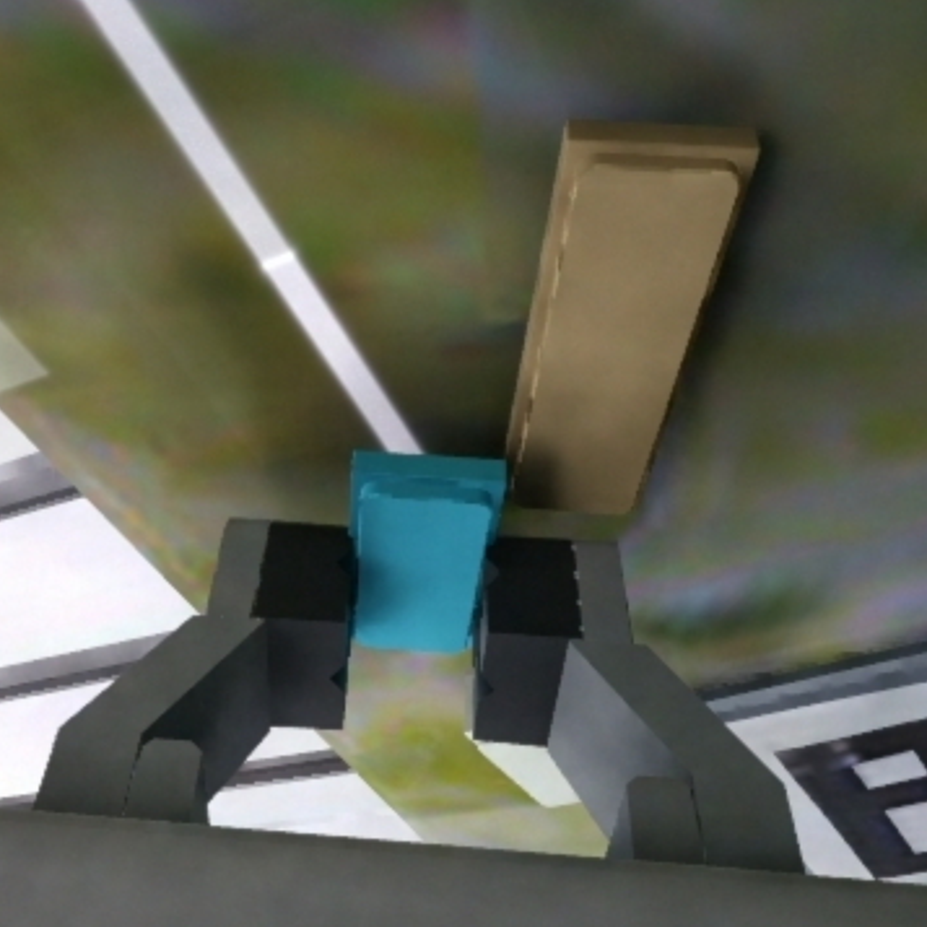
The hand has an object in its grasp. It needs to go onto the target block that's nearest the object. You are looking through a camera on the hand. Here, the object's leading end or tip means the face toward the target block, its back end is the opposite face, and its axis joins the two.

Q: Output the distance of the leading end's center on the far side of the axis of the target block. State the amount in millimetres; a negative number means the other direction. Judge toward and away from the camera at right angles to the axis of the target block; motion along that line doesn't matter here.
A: 23.4

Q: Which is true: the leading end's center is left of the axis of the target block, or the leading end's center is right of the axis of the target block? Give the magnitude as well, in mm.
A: 19.6 mm left

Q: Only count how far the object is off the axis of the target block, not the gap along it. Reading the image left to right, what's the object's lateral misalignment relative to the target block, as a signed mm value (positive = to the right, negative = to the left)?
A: -19.6 mm

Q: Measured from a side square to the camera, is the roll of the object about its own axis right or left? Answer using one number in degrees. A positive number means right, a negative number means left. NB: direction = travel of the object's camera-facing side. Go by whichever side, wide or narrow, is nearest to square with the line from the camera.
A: 2
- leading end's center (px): (418, 545)
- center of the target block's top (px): (608, 368)
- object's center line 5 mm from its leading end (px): (417, 581)
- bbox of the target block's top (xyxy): [507, 163, 748, 518]
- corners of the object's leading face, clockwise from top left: (353, 449), (506, 459), (473, 626), (346, 616)
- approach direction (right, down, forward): [0.12, -0.79, 0.60]
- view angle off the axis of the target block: 45 degrees
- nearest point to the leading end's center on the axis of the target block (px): (610, 398)
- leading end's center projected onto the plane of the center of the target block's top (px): (420, 517)
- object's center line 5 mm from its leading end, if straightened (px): (416, 581)
